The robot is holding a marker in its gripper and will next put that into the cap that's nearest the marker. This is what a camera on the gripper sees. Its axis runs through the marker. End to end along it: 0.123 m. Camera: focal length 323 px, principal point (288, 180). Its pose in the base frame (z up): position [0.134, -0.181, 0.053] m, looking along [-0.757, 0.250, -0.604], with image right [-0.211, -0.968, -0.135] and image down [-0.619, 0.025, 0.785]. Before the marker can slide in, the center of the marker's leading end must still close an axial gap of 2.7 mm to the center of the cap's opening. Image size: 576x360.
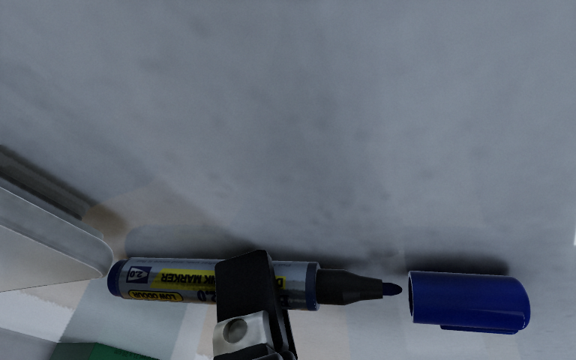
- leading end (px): (402, 289)
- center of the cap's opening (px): (410, 296)
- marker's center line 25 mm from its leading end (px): (333, 286)
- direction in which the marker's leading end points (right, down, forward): [0.97, -0.04, -0.25]
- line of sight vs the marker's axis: 86°
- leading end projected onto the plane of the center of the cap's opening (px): (410, 290)
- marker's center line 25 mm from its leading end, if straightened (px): (333, 285)

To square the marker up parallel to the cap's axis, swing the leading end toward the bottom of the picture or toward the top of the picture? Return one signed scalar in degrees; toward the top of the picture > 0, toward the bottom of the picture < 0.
-1

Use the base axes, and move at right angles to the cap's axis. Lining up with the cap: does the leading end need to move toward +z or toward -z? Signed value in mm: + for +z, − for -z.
2

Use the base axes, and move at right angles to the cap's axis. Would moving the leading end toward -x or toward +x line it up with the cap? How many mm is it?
1 mm -x

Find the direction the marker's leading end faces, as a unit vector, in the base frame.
[0.01, -1.00, -0.01]

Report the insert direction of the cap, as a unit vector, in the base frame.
[0.00, -1.00, 0.00]

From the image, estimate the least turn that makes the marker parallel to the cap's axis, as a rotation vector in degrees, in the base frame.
[-1, 0, -1]
